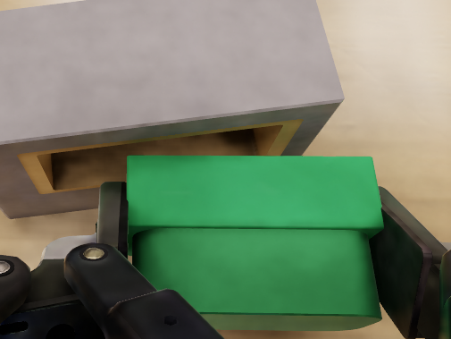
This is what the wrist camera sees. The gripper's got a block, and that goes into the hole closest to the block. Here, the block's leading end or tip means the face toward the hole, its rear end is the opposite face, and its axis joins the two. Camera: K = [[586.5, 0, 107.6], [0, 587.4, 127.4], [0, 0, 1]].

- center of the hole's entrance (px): (158,160)
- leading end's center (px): (239,177)
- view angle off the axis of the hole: 71°
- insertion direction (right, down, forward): [-0.11, -0.92, 0.38]
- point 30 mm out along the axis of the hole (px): (174,266)
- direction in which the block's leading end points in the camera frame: [0.02, -0.90, 0.44]
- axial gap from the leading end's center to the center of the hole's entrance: 7.6 mm
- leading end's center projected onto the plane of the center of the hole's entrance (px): (233,151)
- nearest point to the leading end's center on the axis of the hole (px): (162,186)
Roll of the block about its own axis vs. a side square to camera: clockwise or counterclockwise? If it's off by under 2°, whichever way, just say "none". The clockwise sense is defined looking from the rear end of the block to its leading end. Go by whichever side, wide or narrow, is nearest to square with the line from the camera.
clockwise
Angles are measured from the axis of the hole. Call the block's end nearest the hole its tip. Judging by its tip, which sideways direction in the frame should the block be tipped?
Left
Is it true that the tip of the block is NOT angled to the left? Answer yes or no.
yes
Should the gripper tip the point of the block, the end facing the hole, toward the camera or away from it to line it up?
Toward the camera
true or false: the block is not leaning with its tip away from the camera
false
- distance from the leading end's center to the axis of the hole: 21.8 mm
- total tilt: 8°
